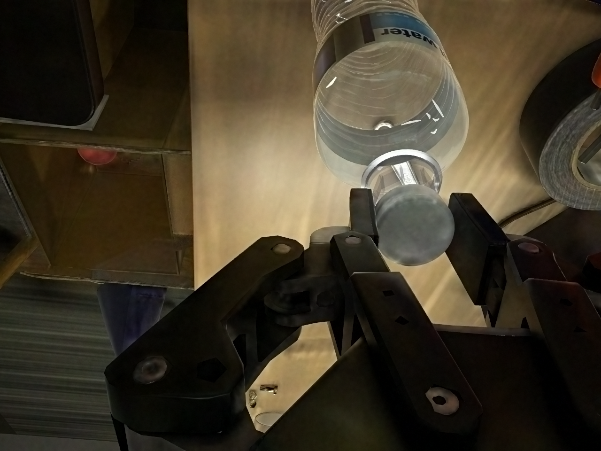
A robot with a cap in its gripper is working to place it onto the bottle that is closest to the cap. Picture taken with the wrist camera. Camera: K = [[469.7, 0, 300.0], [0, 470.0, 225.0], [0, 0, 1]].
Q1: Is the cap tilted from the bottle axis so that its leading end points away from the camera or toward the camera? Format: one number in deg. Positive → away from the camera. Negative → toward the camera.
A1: 19
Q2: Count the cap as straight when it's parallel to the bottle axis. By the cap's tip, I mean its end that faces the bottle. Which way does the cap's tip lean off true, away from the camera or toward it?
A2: Away
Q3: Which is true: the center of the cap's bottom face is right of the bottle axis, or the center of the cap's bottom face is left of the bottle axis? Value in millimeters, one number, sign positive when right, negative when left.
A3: 0
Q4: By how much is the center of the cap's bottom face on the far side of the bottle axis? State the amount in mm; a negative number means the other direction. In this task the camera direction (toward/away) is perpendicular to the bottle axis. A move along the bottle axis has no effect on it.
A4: 3
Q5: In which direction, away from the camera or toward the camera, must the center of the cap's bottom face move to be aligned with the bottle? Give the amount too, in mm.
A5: 3 mm toward
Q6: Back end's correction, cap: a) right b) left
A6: b
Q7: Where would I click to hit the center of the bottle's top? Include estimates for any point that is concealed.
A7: [405, 202]
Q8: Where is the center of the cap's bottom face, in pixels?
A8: [408, 219]
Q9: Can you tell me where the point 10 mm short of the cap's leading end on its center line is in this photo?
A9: [413, 233]
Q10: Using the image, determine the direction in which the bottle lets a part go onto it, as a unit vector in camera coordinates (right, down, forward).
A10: [0.02, -0.73, 0.68]
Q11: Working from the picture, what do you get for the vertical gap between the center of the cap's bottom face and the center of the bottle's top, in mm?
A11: 6
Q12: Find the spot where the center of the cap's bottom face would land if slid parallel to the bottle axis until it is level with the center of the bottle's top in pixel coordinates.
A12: [406, 207]
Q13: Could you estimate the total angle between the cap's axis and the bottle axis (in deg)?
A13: 20
